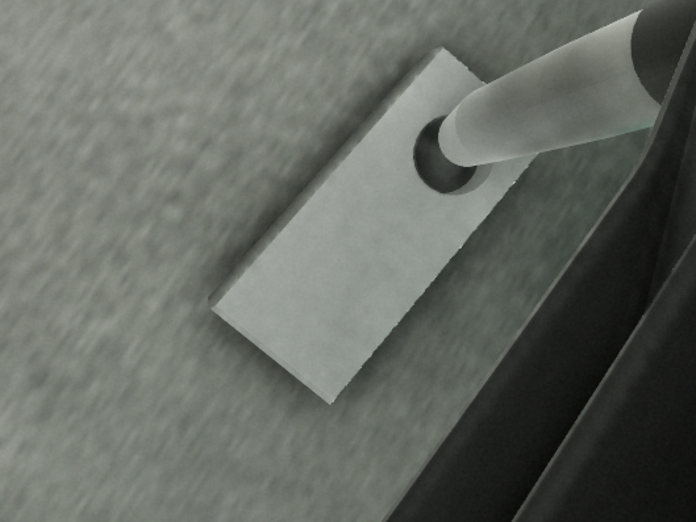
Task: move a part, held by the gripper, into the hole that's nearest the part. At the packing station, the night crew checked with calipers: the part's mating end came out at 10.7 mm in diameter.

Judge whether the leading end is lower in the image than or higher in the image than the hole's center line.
higher

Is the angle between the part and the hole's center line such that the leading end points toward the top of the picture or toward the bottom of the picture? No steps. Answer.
down

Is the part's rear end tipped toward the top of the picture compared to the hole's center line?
yes

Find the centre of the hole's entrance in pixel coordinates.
x=454, y=154

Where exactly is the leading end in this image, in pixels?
x=464, y=139

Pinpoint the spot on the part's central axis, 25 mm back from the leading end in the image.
x=501, y=119

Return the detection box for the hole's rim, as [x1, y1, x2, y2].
[413, 114, 494, 195]

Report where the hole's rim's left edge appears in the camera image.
x=412, y=154

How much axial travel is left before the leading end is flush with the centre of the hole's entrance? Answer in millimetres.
Can't tell exactly when looking along the axis: about 0 to 22 mm. A look from the side would help.

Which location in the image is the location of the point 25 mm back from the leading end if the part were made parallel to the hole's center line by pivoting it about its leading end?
x=493, y=137

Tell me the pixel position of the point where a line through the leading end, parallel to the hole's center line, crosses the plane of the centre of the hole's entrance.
x=461, y=139

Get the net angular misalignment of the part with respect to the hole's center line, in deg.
6.5
